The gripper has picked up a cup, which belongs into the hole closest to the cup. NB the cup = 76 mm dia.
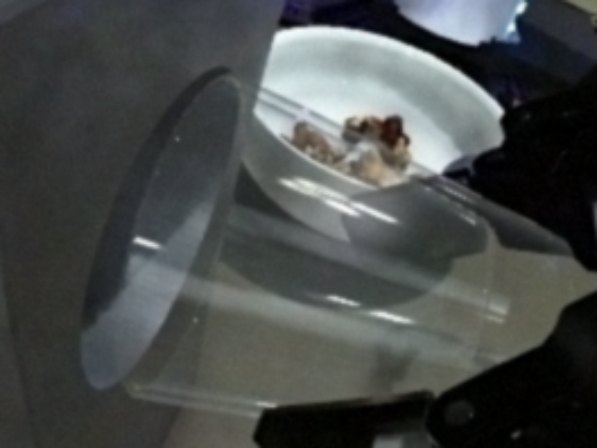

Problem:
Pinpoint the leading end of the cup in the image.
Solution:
(187, 236)

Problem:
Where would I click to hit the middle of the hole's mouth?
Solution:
(167, 230)

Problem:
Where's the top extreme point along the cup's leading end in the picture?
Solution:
(241, 82)

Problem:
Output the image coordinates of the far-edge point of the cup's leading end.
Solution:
(218, 249)

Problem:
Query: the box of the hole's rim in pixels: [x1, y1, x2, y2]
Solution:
[80, 67, 239, 387]

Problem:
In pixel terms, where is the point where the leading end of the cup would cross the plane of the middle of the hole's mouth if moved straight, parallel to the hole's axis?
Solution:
(168, 228)

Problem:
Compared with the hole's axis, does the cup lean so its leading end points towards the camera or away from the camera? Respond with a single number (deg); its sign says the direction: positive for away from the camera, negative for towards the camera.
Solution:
1

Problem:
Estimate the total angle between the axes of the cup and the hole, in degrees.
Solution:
5°
